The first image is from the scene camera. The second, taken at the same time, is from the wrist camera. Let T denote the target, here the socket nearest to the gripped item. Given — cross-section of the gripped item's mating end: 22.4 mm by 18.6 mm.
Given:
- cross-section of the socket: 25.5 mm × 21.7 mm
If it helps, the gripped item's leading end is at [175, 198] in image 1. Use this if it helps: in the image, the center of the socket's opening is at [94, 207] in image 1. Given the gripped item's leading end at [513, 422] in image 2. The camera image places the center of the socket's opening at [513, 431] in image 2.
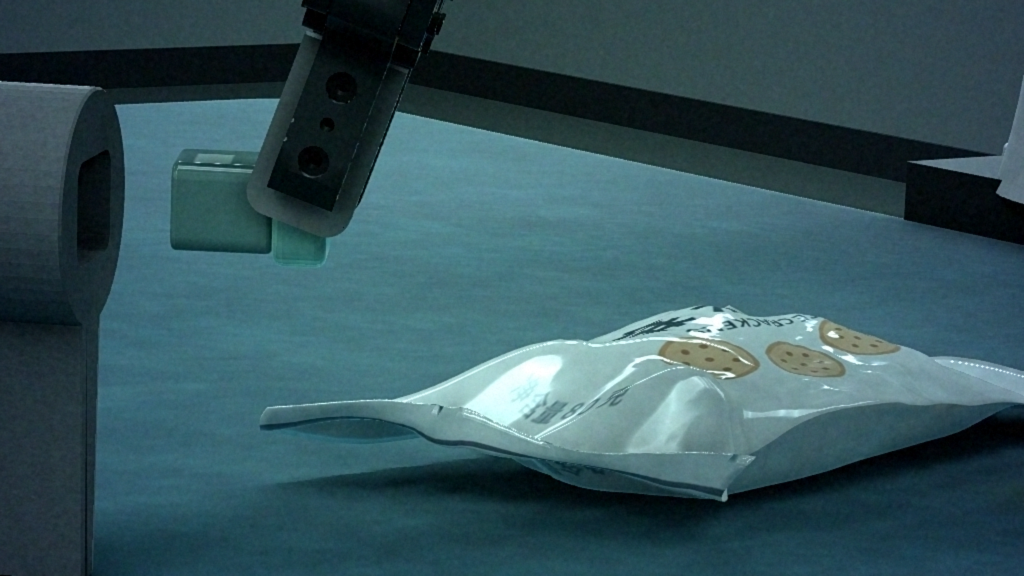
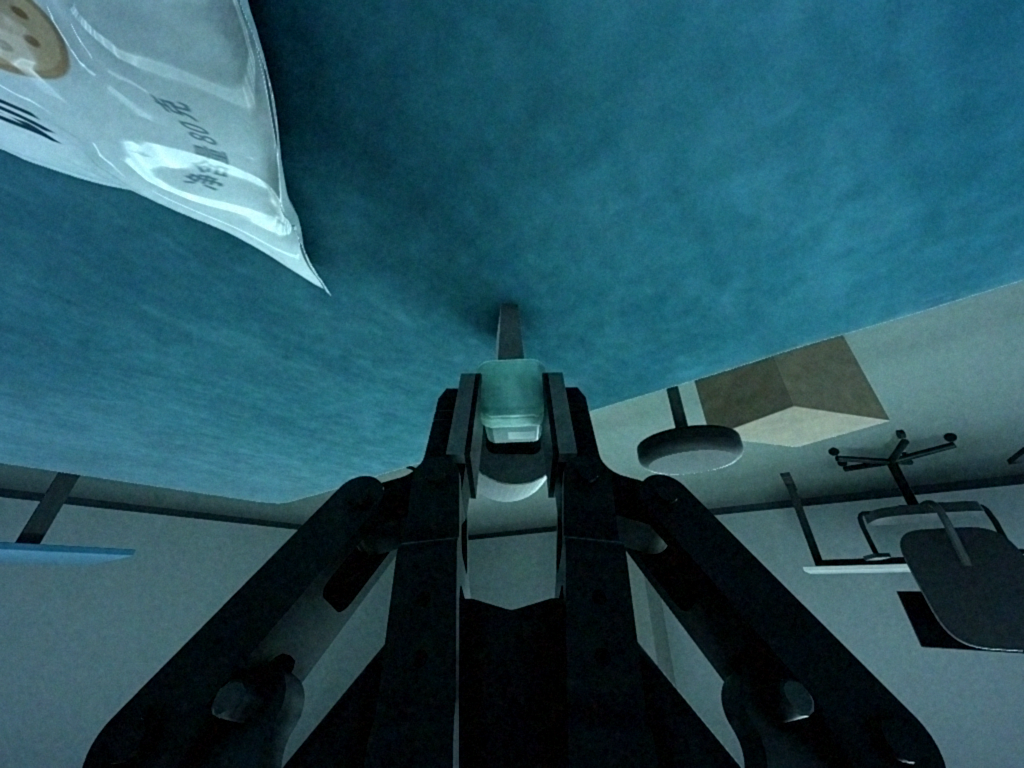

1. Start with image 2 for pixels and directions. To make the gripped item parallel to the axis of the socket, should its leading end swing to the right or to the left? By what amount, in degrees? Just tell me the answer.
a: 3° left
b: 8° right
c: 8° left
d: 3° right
c
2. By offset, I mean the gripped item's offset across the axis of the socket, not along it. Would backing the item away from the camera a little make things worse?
No
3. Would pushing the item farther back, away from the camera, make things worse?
No
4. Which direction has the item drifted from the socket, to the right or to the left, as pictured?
It has drifted to the left.
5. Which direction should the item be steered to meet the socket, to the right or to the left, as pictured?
It should be steered to the right.
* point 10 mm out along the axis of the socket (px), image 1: [140, 210]
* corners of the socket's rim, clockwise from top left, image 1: [77, 165], [111, 146], [109, 248], [76, 269]
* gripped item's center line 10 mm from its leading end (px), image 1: [223, 200]
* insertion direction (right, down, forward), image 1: [-0.99, -0.06, 0.15]
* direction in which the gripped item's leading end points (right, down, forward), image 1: [-1.00, -0.05, 0.01]
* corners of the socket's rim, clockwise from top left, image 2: [486, 409], [538, 411], [541, 454], [486, 453]
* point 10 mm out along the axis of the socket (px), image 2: [516, 423]
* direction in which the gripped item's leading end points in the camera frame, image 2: [0.03, 0.50, 0.87]
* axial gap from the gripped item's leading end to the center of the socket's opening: 16.8 mm
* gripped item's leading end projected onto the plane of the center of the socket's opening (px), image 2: [509, 436]
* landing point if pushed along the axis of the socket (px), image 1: [96, 193]
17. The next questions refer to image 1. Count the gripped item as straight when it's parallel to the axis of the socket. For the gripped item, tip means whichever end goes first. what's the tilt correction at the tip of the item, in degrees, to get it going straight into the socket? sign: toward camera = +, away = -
-8°
